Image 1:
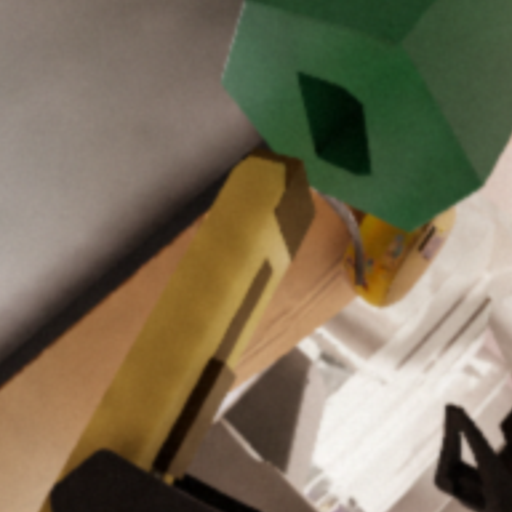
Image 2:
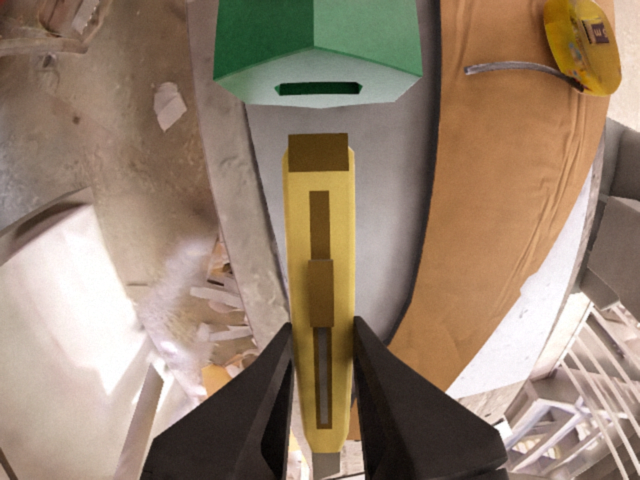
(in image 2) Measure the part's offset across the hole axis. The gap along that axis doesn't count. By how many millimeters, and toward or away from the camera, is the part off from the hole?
1.6 mm away from the camera.
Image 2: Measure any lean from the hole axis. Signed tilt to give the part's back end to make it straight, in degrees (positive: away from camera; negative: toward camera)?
+11°
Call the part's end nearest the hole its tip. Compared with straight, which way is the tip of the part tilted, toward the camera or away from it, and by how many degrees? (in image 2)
Away from the camera, 11°
